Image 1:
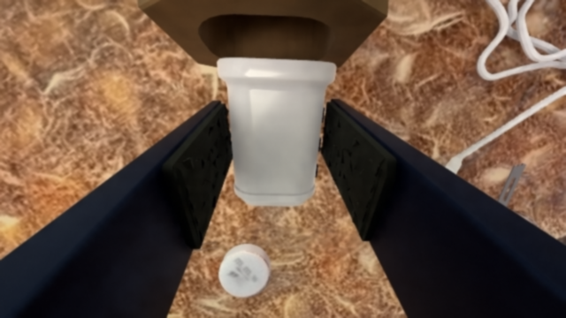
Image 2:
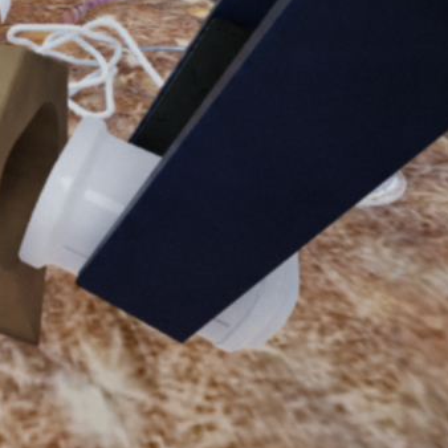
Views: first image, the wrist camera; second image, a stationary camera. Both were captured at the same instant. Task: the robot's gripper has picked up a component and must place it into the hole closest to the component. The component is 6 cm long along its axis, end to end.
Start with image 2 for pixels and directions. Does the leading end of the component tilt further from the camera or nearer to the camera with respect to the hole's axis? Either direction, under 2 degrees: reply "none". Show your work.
If it were straight, the component would be seen about 75° from end-on
It's seen about 85° from end-on
Its rear end leans 85 - 75 = 10° further from the camera, so its leading end points nearer to the camera
So: nearer
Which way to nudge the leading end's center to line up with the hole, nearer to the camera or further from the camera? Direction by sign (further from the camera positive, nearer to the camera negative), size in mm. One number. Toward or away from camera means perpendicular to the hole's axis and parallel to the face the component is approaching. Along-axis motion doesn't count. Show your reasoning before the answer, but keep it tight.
Image 2: leading end at [53, 184], hole at [31, 183]
Image 1: leading end at [277, 62], hole at [268, 46]
Let g be the gap along the axis, d the offset away from image 2's camera, and s the offset downward in image 2
s ≈ -0.9 mm
In image 2 it looks 5.9 mm out along the axis: 0.96 g + 0.3 d = 5.9
In image 1 it looks 3.5 mm across the axis (right is positive): 0.79 d - 0.61 s = 3.5
Solving: g = 5.0 mm, d = 3.7 mm
So: -3.7
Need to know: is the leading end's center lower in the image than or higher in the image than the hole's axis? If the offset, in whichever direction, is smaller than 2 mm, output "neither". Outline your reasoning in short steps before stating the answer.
Leading end at [53, 184], hole at [31, 183]
Gap along the axis ≈ 5.0 mm
Pushed straight in, it lands at [36, 180]
Its miss has a component of 3.4 px toward the top of the picture
Scale that way ≈ 3.65 px/mm
Offset = 3.4 / 3.65 = 0.9 mm
So: neither
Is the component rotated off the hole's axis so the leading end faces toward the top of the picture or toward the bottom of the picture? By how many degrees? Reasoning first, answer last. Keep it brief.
Leading end at [53, 184]
50 mm back along its center line: [236, 268]
If it were straight, that would be at [256, 226]
The difference has a component of 46.8 px toward the bottom of the picture
At about 4.14 px/mm, that's 46.8 / 4.14 = 11.3 mm
Its rear end leans asin(11.3 / 50) = 13° that way, so its leading end points toward the top of the picture
So: up, 13 degrees
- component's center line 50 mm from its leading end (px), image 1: [274, 176]
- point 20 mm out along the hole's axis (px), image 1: [268, 101]
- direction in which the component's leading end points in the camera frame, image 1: [0.04, -0.92, -0.39]
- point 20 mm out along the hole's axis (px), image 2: [105, 198]
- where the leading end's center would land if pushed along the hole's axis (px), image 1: [277, 49]
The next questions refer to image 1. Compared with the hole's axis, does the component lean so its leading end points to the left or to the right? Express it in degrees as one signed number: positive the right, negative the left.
0
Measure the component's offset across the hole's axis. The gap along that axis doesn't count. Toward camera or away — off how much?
1.6 mm away from the camera.
